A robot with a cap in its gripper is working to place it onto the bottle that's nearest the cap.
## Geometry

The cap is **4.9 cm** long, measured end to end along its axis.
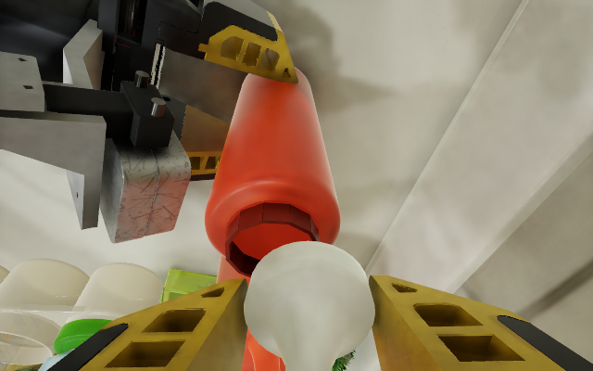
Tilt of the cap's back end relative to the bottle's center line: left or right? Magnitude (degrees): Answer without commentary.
5° left
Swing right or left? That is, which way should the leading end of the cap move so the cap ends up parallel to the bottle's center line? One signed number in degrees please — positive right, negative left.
-5
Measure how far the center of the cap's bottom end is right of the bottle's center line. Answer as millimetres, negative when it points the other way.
+12.1
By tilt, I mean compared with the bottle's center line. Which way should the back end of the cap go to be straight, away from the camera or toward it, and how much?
Away from the camera, 18 degrees.
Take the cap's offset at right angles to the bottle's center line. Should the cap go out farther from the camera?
No
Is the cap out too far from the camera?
Yes
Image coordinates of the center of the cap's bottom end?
(308, 289)
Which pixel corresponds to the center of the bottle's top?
(272, 254)
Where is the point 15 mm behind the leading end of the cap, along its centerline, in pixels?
(308, 325)
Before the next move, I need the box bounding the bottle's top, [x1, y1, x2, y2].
[224, 221, 319, 281]
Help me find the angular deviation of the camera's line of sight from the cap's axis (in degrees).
41
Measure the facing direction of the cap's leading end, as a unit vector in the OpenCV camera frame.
[0.04, -0.36, 0.93]
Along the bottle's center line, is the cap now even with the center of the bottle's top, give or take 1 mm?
No
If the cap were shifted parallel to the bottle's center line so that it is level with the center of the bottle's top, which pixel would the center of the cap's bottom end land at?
(306, 262)
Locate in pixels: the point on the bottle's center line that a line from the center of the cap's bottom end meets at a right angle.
(272, 282)
